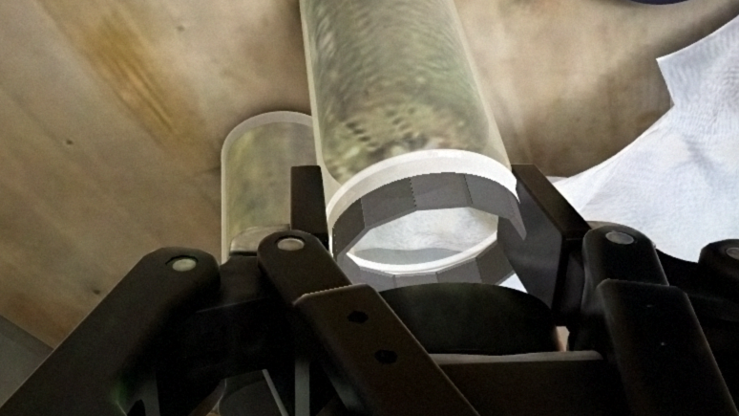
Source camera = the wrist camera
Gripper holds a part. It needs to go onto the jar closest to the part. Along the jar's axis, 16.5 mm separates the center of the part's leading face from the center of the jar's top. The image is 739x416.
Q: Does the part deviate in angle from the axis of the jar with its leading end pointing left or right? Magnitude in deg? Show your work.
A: Leading end at (429, 333)
10 mm back along its center line: (436, 380)
If it were straight, that would be at (440, 378)
The difference has a component of 4.4 px left
At about 4.97 px/mm, that's 4.4 / 4.97 = 0.9 mm
Its tail end leans asin(0.9 / 10) = 5° that way, so its leading end points right
Answer: Right, 5 degrees
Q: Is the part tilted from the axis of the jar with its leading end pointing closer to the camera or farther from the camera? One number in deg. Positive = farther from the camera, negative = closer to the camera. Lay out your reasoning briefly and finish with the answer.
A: If it were straight, the part would be seen about 64° from end-on
It's seen about 69° from end-on
Its tail end leans 69 - 64 = 5° farther from the camera, so its leading end points closer to the camera
Answer: -5
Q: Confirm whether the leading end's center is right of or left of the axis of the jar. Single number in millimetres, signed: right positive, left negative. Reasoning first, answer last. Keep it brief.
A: Leading end at (429, 333), jar at (431, 263)
Gap along the axis ≈ 16.5 mm
Pushed straight on, it lands at (414, 266)
Its miss has a component of 16.9 px left
Scale that way ≈ 4.45 px/mm
Offset = 16.9 / 4.45 = 3.8 mm
Answer: -3.8
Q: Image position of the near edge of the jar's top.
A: (419, 207)
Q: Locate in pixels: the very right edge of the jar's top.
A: (530, 242)
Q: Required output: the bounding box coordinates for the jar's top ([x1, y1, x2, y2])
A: [336, 204, 528, 312]
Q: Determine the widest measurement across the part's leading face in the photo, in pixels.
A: 243 px
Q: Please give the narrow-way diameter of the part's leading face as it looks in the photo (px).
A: 88 px
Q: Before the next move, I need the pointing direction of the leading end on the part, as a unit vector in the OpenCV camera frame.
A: [-0.03, -0.82, 0.57]
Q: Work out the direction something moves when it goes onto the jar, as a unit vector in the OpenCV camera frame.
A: [-0.09, -0.75, 0.66]
